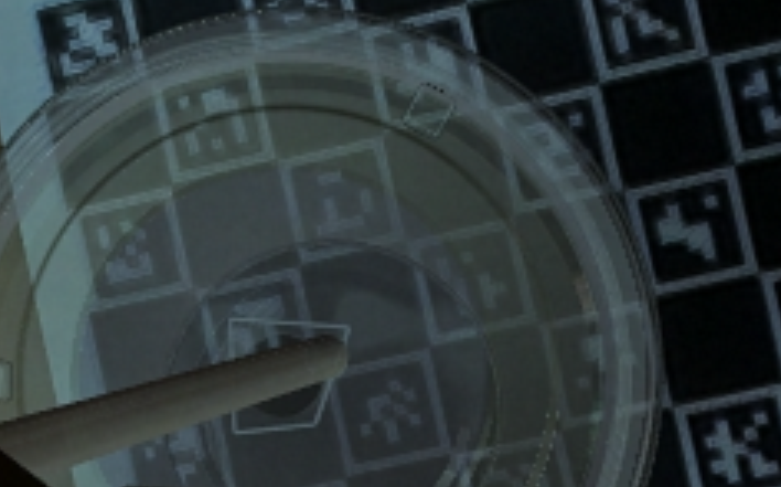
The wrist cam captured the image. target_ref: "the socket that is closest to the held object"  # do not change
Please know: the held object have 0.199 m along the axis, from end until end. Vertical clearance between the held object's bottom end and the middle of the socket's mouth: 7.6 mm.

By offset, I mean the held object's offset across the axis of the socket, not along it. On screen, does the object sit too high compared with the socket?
Yes

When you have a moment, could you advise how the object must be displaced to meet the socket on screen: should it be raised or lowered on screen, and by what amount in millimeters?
Lowered, 0.8 mm

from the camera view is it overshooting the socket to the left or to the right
to the right

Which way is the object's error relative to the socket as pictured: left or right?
Right

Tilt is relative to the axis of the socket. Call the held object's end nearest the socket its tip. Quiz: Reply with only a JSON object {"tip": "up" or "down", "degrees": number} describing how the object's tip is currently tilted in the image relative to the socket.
{"tip": "up", "degrees": 6}

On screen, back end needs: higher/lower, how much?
Higher, 6°

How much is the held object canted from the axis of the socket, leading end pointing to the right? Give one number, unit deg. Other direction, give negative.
10
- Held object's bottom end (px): [326, 356]
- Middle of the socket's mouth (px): [282, 364]
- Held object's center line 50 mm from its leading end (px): [217, 389]
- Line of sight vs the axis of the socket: 5°
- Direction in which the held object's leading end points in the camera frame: [0.33, -0.11, 0.94]
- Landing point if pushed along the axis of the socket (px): [330, 358]
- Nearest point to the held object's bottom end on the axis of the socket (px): [277, 362]
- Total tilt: 12°
